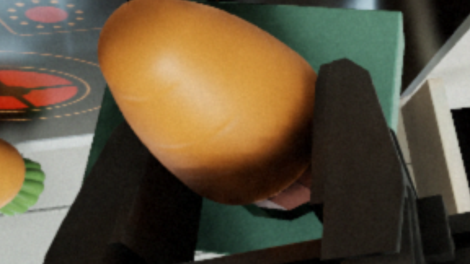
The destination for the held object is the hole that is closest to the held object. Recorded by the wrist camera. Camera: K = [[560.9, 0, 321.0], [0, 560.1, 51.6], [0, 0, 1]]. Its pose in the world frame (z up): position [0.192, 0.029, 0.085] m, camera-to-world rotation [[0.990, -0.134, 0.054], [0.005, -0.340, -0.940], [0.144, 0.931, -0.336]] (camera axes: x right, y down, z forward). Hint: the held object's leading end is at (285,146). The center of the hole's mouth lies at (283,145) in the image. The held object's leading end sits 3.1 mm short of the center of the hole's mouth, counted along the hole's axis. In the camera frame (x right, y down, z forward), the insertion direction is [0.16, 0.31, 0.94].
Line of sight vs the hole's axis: 16°
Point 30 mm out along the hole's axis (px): (250,123)
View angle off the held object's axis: 28°
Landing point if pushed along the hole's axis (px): (288,148)
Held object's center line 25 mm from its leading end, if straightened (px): (259,129)
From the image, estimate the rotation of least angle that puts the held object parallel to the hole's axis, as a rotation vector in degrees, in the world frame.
[9, 2, -8]
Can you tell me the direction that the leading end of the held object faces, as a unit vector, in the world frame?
[0.30, -0.94, 0.16]
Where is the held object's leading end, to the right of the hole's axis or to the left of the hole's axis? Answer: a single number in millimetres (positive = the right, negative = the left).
1
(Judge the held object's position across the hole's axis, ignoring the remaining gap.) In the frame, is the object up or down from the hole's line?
It's down from the line in the frame.
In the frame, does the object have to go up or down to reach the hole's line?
It has to go up in the frame.
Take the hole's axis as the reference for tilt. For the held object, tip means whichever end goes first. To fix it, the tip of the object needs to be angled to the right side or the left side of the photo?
It needs to be angled to the left side.
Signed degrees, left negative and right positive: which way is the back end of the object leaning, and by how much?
-9°
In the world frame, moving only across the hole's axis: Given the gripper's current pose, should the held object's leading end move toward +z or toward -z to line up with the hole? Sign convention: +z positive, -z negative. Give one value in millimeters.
-1
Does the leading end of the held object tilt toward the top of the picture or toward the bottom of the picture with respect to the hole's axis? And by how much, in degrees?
Down, 8°
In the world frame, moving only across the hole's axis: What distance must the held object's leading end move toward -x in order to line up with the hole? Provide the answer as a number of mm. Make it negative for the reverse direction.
1
